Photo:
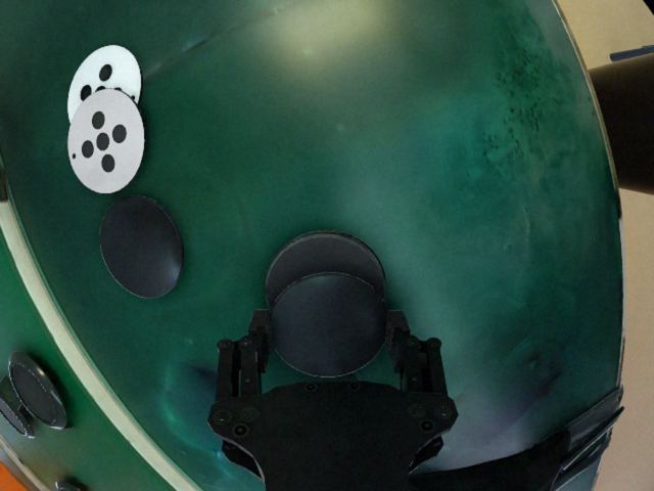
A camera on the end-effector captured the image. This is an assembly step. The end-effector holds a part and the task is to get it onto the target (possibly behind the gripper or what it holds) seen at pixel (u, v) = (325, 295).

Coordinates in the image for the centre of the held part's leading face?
(329, 327)

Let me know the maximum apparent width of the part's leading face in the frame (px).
120 px

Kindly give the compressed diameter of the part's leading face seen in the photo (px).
101 px

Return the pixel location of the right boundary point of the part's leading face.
(387, 329)

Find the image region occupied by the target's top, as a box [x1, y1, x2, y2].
[265, 235, 386, 346]

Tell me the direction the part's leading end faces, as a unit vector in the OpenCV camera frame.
[-0.04, -0.29, 0.96]

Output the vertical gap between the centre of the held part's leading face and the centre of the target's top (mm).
4 mm

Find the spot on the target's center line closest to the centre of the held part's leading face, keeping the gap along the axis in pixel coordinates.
(324, 298)

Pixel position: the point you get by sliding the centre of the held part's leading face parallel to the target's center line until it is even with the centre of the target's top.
(329, 323)

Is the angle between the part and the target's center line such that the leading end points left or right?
Left

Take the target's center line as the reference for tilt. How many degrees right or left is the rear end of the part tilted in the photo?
5° right.

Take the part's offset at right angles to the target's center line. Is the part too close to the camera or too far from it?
Too far

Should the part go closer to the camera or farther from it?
Closer

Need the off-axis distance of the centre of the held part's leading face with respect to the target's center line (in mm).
17 mm
